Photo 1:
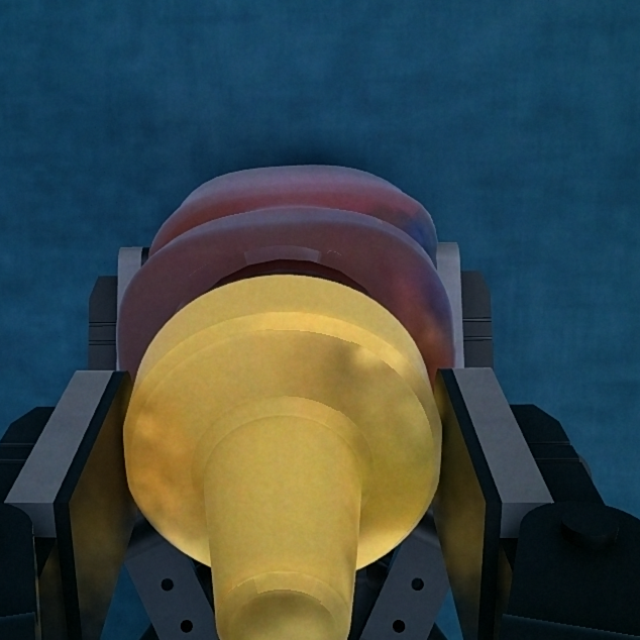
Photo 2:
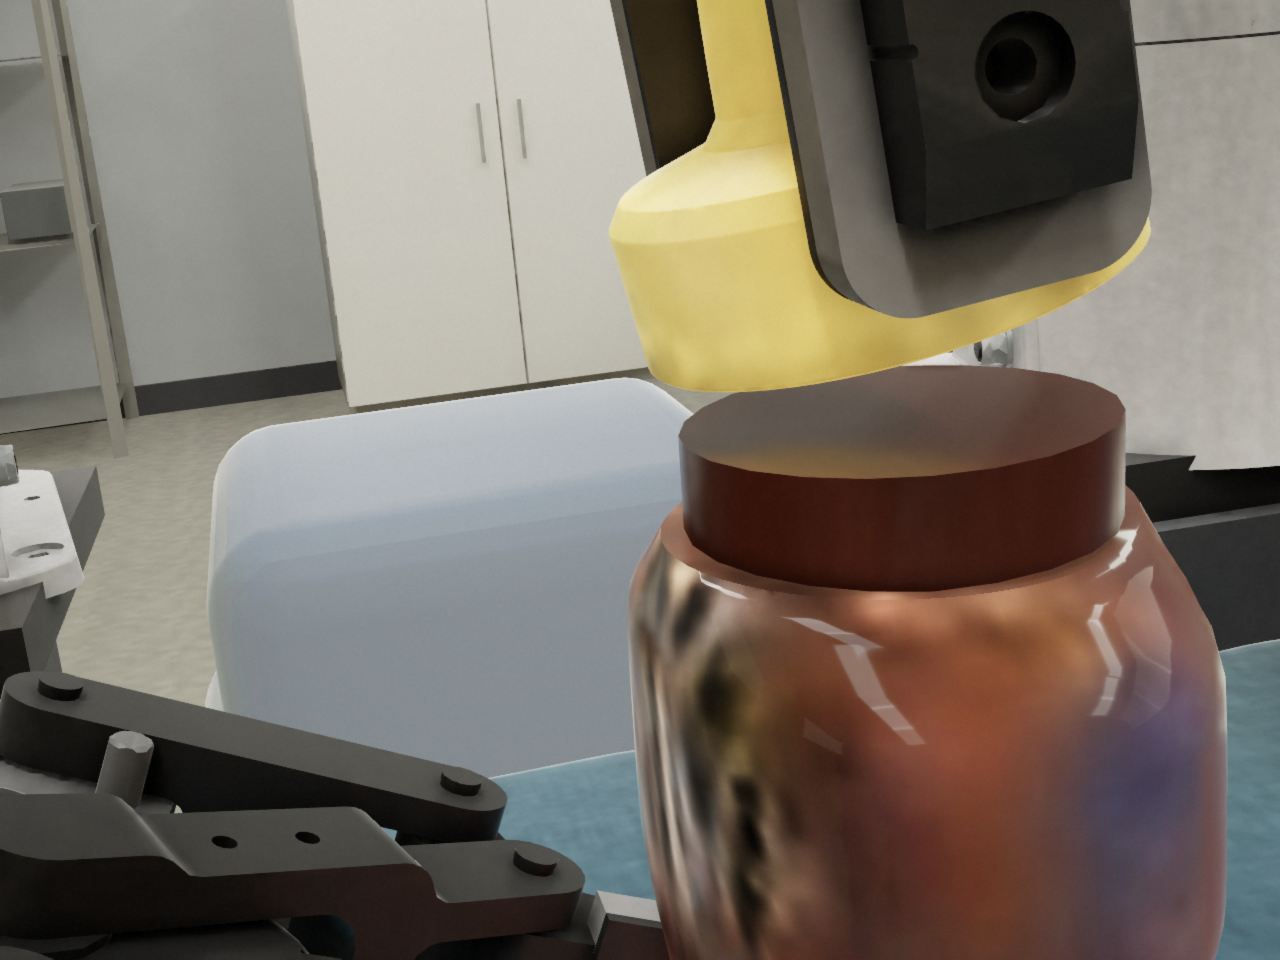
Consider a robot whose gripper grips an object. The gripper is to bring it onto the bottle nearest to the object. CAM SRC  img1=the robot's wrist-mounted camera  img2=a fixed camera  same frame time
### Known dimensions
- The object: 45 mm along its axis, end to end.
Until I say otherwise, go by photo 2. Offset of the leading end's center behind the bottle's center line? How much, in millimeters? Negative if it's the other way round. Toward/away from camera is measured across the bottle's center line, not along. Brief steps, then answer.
Photo 2: leading end at (892, 298), bottle at (895, 412)
Photo 1: leading end at (282, 407), bottle at (285, 389)
Let g be the gap along the axis, d the offset away from photo 2's camera, and s the offset to the right in photo 2
s ≈ 0.2 mm
In photo 2 it looks 9.4 mm out along the axis: 0.97 g + 0.24 d = 9.4
In photo 1 it looks -0.3 mm across the axis (right is positive): -0.95 d + 0.32 s = -0.3
Solving: g = 9.6 mm, d = 0.4 mm
Answer: 0.4
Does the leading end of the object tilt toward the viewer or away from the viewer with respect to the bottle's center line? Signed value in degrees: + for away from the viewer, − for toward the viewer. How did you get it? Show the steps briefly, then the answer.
If it were straight, the object would be seen about 80° from end-on
It's seen about 75° from end-on
Its tail end leans 80 - 75 = 5° toward the viewer, so its leading end points away from the viewer
Answer: 5
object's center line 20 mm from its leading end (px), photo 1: (281, 495)
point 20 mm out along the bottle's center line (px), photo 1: (284, 435)
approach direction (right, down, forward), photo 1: [0.04, -0.23, 0.97]
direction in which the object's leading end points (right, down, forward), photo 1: [0.03, -0.46, 0.89]
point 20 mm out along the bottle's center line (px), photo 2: (883, 171)
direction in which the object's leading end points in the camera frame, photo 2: [0.32, 0.90, 0.31]
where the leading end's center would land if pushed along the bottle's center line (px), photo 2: (897, 411)
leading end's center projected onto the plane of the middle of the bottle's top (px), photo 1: (283, 387)
